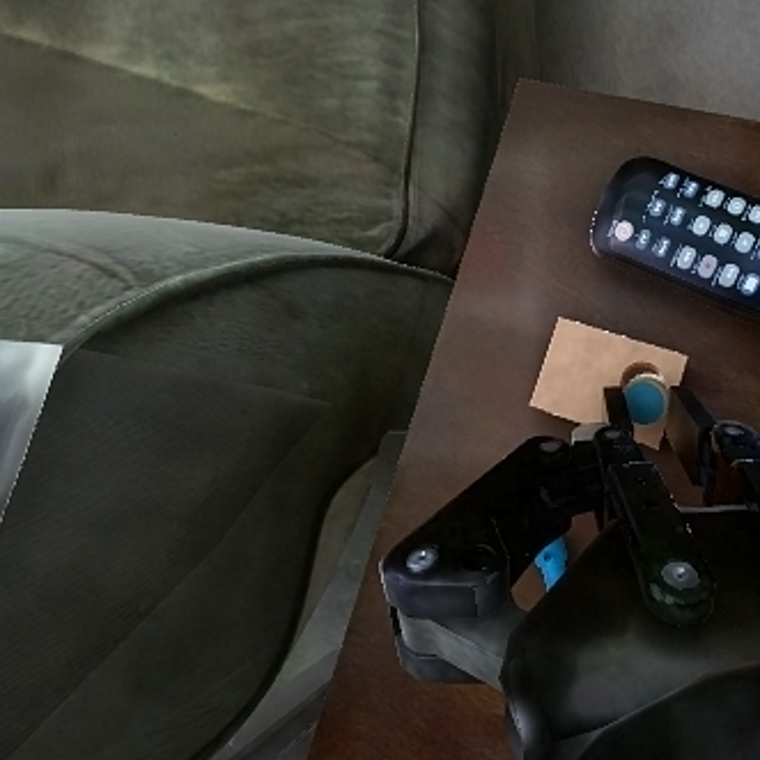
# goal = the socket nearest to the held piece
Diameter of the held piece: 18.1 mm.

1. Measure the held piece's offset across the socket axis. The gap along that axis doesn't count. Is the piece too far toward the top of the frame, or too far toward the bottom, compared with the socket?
Too far toward the bottom
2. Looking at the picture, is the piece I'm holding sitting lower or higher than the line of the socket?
lower
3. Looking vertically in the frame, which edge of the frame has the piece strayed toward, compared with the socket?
The bottom edge
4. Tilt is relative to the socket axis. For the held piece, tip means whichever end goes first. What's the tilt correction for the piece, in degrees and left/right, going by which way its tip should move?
5° left
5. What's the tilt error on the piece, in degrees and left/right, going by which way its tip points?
5° right
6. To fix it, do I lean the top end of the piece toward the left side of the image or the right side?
Right side
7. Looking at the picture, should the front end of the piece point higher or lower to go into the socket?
lower
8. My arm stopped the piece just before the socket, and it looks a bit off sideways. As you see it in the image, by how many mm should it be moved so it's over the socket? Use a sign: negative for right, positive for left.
+2 mm
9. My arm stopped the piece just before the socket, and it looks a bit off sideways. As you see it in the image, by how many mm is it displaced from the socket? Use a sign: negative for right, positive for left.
-2 mm
